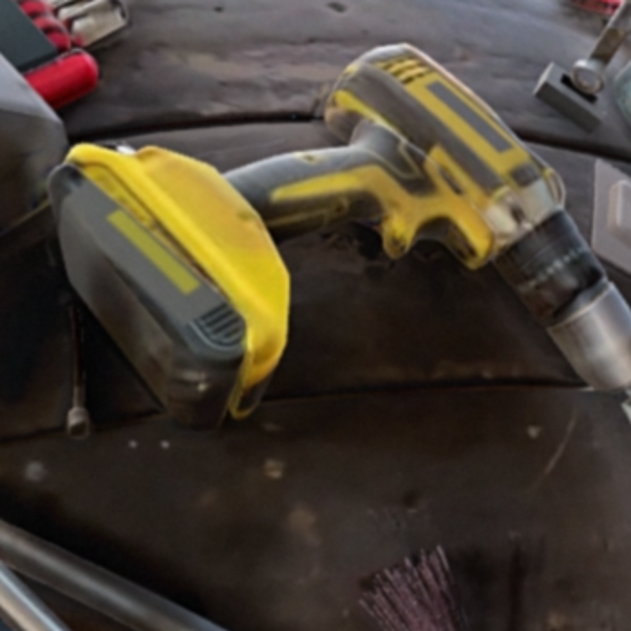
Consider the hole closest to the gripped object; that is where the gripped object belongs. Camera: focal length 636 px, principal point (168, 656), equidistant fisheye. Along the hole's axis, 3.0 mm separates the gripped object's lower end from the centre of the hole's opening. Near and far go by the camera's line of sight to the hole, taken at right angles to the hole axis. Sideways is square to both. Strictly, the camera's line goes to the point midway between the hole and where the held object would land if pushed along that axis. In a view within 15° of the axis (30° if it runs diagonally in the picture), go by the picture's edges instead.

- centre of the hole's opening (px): (579, 89)
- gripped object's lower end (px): (581, 87)
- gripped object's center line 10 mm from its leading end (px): (587, 78)
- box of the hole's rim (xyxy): [559, 72, 598, 107]
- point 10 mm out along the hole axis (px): (587, 81)
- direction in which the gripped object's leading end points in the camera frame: [0.08, -0.08, 0.99]
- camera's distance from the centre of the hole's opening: 48.3 cm
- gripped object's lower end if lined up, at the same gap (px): (581, 87)
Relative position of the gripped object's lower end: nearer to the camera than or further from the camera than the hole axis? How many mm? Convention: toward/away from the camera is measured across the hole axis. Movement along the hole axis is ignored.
Hard to tell from this view: somewhere between 2.0 mm nearer and 9.0 mm further. A closer look or another angle would help.
